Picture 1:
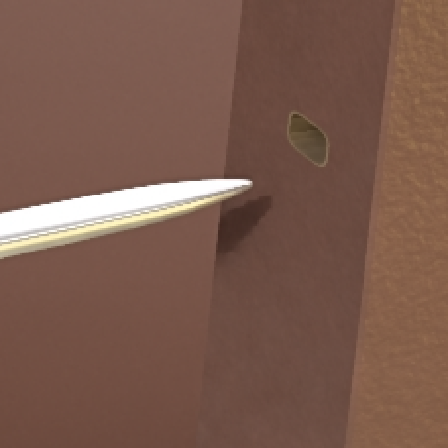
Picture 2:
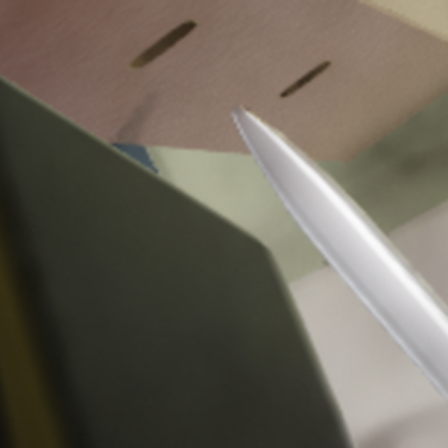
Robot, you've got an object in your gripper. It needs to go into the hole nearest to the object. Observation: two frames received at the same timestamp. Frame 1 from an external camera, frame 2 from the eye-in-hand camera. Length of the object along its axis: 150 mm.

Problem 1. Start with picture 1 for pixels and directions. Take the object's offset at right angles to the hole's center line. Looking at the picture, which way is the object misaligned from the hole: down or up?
Down
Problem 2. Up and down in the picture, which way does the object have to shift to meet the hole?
Up
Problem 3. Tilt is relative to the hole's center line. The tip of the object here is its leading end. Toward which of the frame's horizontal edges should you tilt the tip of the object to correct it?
Toward the bottom edge
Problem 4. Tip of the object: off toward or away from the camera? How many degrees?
Away, 6.7°
